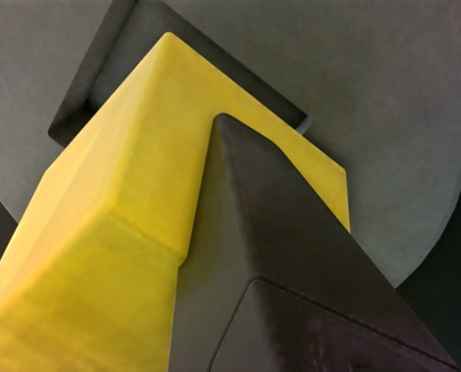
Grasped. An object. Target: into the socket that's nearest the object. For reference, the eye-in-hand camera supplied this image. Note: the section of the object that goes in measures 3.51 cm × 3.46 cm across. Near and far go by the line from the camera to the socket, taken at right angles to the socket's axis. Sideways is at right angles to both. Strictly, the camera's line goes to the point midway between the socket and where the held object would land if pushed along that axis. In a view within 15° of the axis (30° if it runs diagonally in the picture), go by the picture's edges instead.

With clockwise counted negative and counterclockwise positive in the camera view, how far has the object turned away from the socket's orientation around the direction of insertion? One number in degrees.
-9.1°

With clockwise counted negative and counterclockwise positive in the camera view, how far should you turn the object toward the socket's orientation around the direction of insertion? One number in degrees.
+9.1°

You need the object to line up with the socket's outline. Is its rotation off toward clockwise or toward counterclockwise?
It's off toward clockwise.

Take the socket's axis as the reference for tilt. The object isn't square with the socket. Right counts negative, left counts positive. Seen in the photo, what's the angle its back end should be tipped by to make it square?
16.4°

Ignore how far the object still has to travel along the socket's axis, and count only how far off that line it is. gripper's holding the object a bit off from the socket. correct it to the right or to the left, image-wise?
to the left
